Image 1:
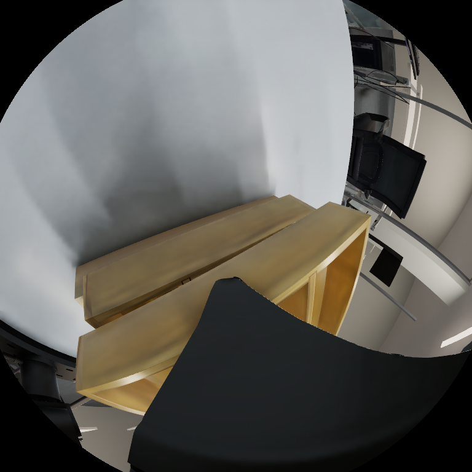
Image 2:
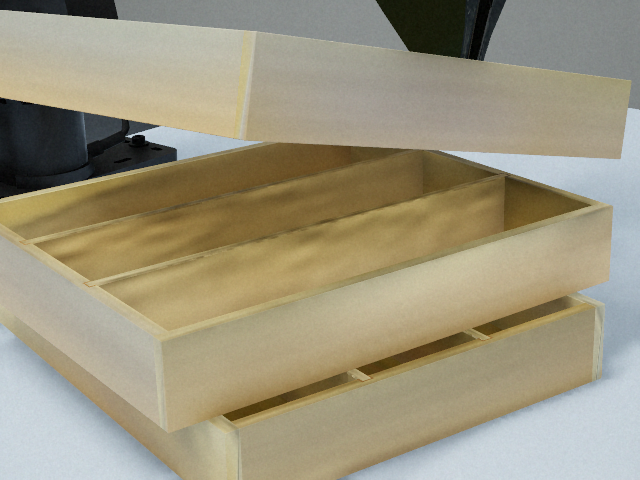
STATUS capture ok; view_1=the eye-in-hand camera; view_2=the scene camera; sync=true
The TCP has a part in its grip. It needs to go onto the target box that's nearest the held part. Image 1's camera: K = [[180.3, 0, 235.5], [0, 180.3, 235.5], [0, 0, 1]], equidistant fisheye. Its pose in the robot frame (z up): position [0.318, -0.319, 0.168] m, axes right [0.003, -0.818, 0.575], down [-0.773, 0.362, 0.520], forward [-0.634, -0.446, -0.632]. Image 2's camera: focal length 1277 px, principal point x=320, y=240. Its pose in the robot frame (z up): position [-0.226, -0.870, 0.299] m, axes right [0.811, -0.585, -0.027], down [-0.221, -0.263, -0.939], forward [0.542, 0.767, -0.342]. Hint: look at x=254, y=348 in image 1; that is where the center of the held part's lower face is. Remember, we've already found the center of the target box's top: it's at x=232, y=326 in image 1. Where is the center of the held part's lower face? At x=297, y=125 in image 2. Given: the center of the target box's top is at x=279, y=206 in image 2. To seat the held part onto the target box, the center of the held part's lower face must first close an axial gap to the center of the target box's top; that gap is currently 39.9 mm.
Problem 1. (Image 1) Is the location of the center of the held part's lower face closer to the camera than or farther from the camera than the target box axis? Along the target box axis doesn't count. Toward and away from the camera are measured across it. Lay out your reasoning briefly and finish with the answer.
Image 1: leading end at x=254, y=348, target box at x=232, y=326
Image 2: leading end at x=297, y=125, target box at x=279, y=206
Let g be the gap along the axis, d the offset away from image 1's camera, and s the offset to the right in image 1
s ≈ 4.0 mm
In image 1 it looks 34.5 mm out along the axis: 0.95 g + 0.31 d = 34.5
In image 2 it looks 10.3 mm across the axis (right is positive): -0.69 d + 0.72 s = 10.3
Solving: g = 39.8 mm, d = -10.8 mm
Answer: Closer

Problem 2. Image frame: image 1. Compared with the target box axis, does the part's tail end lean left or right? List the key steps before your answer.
Leading end at x=254, y=348
10 mm back along its center line: x=259, y=355
If it were straight, that would be at x=260, y=355
The difference has a component of 0.4 px left
At about 0.94 px/mm, that's 0.4 / 0.94 = 0.4 mm
Its tail end leans asin(0.4 / 10) = 2° that way, so its leading end points right
Answer: Left

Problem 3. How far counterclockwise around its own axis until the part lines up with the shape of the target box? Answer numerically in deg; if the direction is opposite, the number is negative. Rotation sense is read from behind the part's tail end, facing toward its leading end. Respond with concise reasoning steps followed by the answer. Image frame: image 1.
Across its leading end, its midline runs from x=171, y=391 to x=322, y=295
Matched to the target box, that would run from x=165, y=388 to x=321, y=302
So it's rolled about 8° counterclockwise
Answer: -8

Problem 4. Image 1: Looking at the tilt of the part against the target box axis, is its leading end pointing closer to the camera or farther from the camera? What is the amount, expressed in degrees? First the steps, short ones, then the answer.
If it were straight, the part would be seen about 81° from end-on
It's seen about 67° from end-on
Its tail end leans 81 - 67 = 14° closer to the camera, so its leading end points farther from the camera
Answer: 14° farther
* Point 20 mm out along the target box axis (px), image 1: x=242, y=339
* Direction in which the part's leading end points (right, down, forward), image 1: [-0.48, -0.36, 0.80]
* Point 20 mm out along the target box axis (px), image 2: x=277, y=168
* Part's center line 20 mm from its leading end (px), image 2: x=301, y=84
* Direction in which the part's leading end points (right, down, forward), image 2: [-0.11, 0.99, 0.13]
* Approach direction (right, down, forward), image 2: [0.03, 0.94, 0.34]
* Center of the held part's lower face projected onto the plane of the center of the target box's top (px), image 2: x=299, y=202
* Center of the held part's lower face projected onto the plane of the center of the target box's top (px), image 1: x=233, y=322

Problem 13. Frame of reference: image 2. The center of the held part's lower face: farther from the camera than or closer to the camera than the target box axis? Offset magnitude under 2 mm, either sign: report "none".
Farther

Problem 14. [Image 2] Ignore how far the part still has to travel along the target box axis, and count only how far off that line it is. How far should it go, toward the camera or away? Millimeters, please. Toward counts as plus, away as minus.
+5.0 mm
